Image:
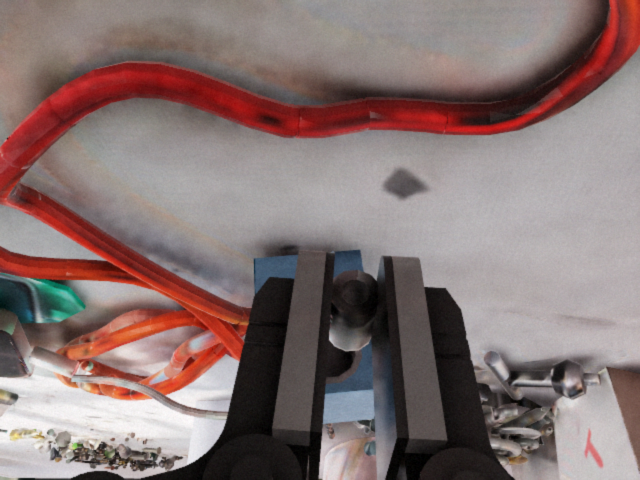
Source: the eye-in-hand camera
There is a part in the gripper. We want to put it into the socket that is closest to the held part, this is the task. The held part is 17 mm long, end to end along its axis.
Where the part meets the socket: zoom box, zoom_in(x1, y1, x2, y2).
zoom_in(220, 230, 450, 460)
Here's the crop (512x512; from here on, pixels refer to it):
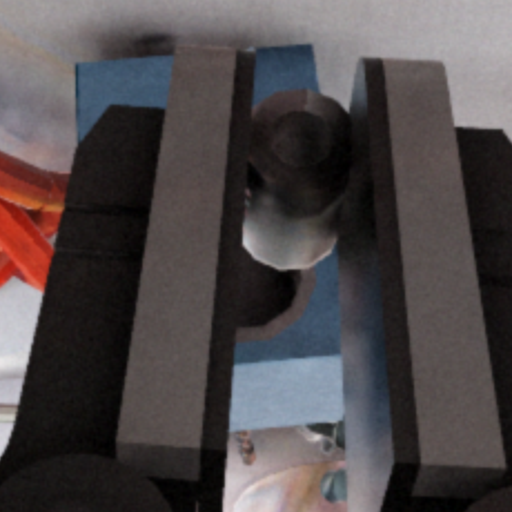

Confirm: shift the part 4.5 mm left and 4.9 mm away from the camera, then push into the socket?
Not yet. Tilt the part's rear end 4° towards the camera, pivoting on its leading end. Then make that move, and guide it straight in.
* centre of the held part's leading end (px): [286, 227]
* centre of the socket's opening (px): [242, 270]
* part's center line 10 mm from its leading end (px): [294, 178]
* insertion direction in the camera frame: [0.01, 0.55, 0.84]
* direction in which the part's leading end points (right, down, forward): [-0.02, 0.60, 0.80]
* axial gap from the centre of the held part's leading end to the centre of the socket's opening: 25.5 mm
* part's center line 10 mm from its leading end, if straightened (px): [291, 184]
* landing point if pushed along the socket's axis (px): [278, 313]
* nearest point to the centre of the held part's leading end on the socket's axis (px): [244, 179]
